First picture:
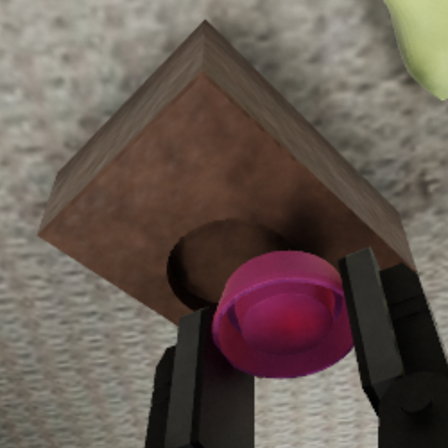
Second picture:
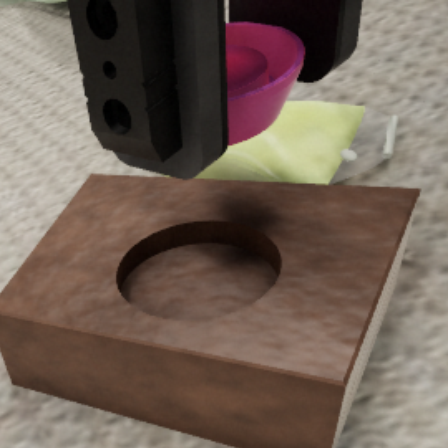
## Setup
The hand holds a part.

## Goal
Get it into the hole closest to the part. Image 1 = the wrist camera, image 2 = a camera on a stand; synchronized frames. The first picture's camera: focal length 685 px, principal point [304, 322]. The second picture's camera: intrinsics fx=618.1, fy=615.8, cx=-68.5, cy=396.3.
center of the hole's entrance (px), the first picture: [233, 273]
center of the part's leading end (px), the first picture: [283, 295]
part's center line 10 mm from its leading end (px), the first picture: [288, 330]
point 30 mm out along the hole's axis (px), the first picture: [234, 362]
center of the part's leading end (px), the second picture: [210, 114]
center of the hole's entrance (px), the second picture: [194, 267]
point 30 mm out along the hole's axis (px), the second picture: [190, 138]
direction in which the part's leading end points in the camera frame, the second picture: [0.29, 0.60, 0.75]
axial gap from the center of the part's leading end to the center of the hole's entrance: 24.6 mm
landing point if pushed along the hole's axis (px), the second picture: [211, 216]
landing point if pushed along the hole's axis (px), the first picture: [277, 225]
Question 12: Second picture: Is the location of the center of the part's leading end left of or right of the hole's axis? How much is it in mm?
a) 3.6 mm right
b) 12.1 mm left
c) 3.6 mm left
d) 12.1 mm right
a
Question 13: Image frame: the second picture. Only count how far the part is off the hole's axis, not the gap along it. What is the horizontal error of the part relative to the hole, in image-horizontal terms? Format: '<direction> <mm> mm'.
right 3.6 mm
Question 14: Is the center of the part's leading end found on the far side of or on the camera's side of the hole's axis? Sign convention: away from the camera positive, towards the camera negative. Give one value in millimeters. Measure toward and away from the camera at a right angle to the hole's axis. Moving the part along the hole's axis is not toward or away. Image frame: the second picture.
17.4
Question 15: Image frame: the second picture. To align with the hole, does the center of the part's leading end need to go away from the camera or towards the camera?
towards
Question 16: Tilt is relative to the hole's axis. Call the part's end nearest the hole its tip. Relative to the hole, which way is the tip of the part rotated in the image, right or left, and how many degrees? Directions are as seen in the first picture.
Left, 2 degrees
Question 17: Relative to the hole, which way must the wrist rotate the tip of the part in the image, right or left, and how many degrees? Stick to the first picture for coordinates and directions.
Right, 2 degrees
